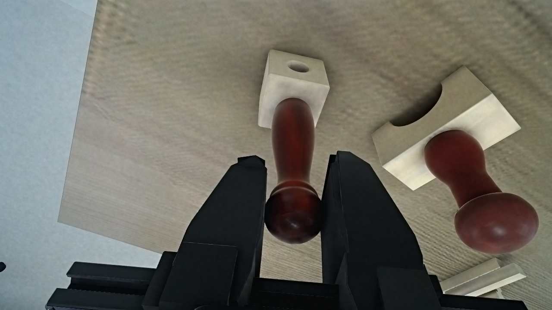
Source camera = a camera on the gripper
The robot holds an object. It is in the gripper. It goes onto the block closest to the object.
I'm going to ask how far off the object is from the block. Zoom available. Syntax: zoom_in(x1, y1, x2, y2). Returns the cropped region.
zoom_in(160, 10, 400, 250)
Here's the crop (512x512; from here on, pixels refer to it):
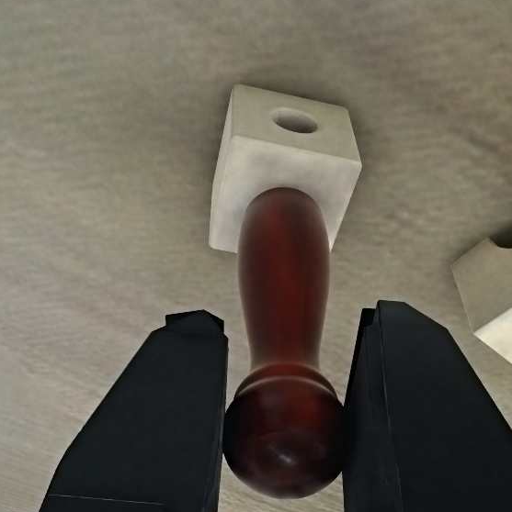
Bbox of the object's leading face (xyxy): [242, 185, 323, 256]
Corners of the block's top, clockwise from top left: [231, 137], [364, 165], [324, 272], [207, 250]
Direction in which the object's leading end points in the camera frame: [0.04, -0.60, 0.80]
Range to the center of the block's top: 14.5 cm
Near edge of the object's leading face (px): [282, 184]
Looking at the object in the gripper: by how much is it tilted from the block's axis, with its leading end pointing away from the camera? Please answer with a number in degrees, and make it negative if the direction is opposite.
4.3
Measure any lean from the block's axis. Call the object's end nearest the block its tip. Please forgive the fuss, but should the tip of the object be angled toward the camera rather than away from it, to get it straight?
Yes
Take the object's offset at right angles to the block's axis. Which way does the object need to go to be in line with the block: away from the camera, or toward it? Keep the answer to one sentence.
It needs to go toward the camera.
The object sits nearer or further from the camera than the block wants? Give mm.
Further, 2.1 mm.
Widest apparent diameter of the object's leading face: 81 px
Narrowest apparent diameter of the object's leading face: 71 px
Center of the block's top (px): [281, 210]
